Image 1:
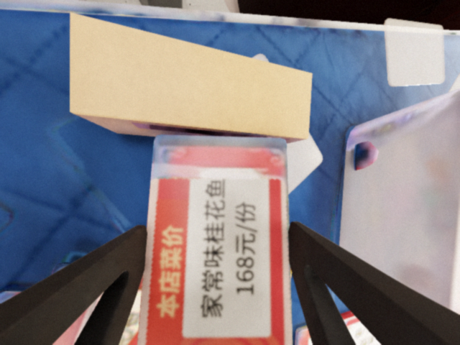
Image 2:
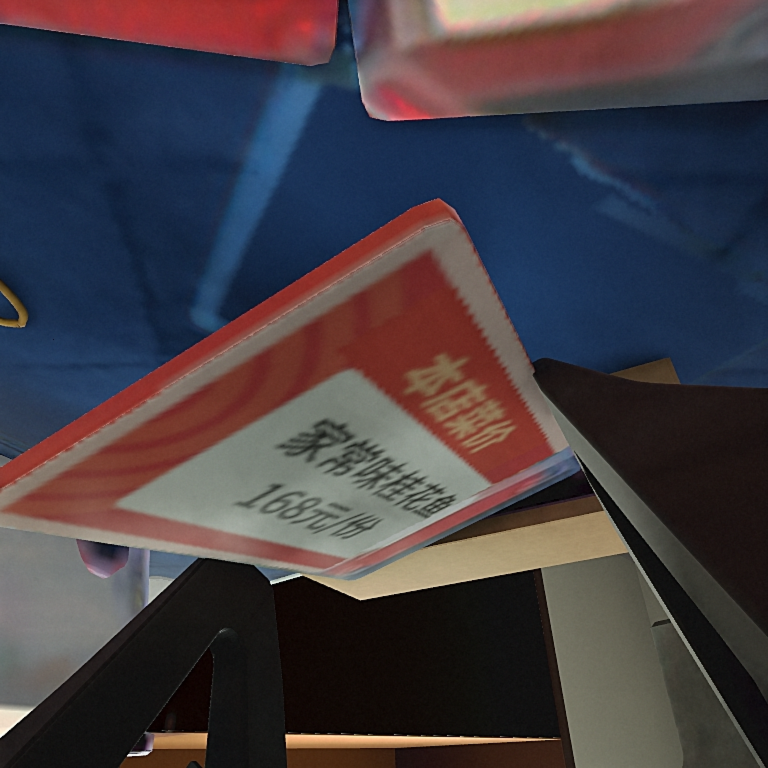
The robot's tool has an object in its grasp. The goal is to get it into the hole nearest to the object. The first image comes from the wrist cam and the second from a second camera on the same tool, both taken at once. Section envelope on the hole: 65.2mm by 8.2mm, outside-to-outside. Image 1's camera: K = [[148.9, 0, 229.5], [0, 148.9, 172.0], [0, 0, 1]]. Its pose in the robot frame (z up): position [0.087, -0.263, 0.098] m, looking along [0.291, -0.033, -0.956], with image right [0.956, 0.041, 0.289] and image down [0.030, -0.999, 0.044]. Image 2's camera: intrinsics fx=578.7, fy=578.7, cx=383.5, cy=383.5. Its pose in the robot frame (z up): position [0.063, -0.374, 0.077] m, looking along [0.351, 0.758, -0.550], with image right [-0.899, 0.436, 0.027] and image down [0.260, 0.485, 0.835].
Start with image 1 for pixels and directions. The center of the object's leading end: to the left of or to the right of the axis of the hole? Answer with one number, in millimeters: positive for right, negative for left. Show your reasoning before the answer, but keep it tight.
Leading end at (221, 137), hole at (220, 134)
Gap along the axis ≈ 2.5 mm
Pushed straight in, it lands at (221, 131)
Its miss has a component of 1.0 px right
Scale that way ≈ 2.09 px/mm
Offset = 1.0 / 2.09 = 0.5 mm
Answer: 0.5
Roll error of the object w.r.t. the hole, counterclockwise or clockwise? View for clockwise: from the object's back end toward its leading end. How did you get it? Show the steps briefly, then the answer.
Across its leading end, its midline runs from (157, 135) to (284, 138)
Matched to the hole, that would run from (151, 129) to (277, 143)
So it's rolled about 14° counterclockwise
Answer: Counterclockwise
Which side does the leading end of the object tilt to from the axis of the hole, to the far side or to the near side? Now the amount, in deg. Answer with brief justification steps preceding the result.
Leading end at (221, 137)
50 mm back along its center line: (218, 251)
If it were straight, that would be at (217, 243)
The difference has a component of 9.3 px to the near side
At about 1.2 px/mm, that's 9.3 / 1.2 = 7.8 mm
Its back end leans asin(7.8 / 50) = 9° that way, so its leading end points to the far side
Answer: 9° to the far side
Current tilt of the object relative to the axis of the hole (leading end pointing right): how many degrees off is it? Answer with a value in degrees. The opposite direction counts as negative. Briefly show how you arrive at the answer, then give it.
Leading end at (221, 137)
50 mm back along its center line: (218, 251)
If it were straight, that would be at (217, 243)
The difference has a component of 1.3 px right
At about 2.24 px/mm, that's 1.3 / 2.24 = 0.6 mm
Its back end leans asin(0.6 / 50) = 1° that way, so its leading end points left
Answer: -1
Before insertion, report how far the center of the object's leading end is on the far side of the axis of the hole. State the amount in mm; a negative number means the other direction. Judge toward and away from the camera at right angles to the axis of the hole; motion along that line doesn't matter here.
-5.1
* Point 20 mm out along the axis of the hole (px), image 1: (219, 174)
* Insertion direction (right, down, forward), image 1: [0.04, -1.00, -0.03]
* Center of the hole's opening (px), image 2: (459, 505)
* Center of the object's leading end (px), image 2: (460, 522)
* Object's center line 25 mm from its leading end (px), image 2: (423, 502)
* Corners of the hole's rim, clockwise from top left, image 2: (340, 517), (594, 457), (604, 491), (340, 548)
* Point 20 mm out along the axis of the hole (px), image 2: (427, 474)
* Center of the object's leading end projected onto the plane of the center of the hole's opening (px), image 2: (464, 525)
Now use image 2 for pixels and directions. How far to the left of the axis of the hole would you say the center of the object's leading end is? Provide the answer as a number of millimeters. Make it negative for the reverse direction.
-0.8
